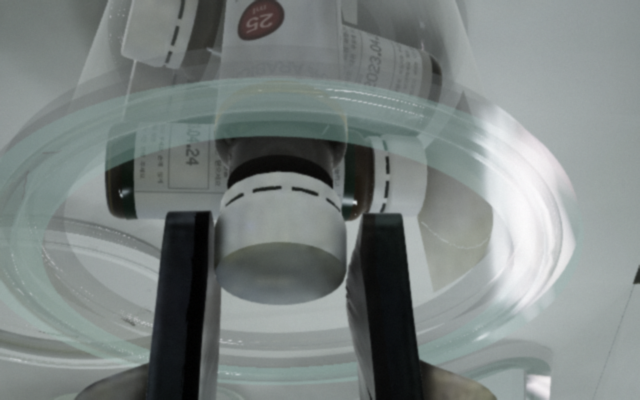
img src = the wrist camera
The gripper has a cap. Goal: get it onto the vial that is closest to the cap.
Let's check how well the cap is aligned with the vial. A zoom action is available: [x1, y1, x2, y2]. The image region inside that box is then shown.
[170, 110, 350, 290]
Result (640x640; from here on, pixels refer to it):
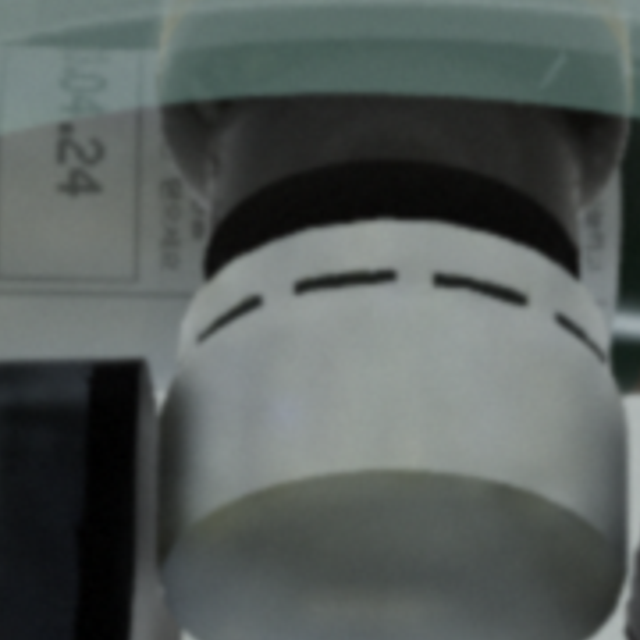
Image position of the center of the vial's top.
x=392, y=277
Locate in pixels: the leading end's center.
x=394, y=347
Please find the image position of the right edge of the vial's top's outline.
x=581, y=280
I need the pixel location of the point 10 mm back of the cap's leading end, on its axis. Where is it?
x=393, y=527
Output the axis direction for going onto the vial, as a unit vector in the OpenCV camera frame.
[-0.02, -0.82, 0.57]
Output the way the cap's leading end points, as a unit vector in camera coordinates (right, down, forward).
[-0.03, -0.82, 0.58]
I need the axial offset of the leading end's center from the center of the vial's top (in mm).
3
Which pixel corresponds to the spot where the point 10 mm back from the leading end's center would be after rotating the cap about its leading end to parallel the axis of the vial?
x=391, y=527
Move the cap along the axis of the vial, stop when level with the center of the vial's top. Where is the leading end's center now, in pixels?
x=395, y=296
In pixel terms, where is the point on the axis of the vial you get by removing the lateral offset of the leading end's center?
x=391, y=328
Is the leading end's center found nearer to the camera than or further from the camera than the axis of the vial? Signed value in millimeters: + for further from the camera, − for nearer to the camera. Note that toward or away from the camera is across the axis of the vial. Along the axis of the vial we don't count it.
2
